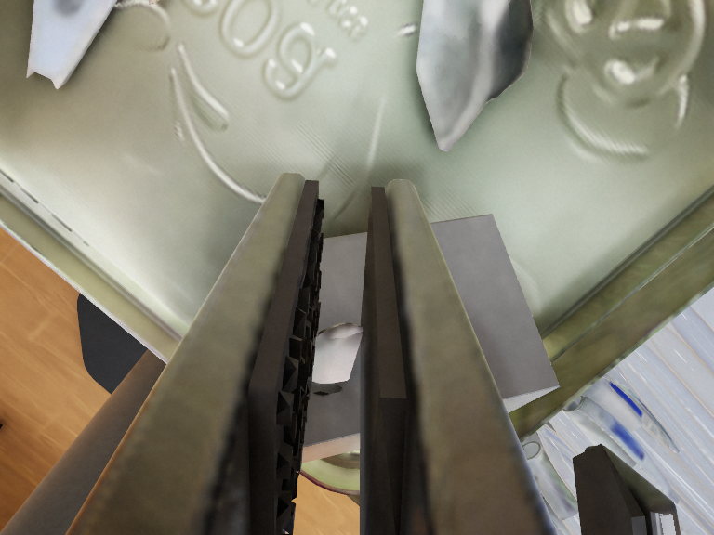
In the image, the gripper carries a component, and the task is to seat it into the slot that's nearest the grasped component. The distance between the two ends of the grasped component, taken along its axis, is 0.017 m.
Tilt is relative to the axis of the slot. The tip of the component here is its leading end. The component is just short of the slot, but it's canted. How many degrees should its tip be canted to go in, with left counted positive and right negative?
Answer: -2°

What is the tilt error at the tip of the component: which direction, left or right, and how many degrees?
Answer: Left, 2°

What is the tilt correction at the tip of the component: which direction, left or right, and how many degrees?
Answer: Right, 2°

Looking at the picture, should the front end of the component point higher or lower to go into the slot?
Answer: higher

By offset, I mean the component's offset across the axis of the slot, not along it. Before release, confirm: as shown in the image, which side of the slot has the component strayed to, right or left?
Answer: Left

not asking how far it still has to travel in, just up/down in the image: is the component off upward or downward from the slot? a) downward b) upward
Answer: a
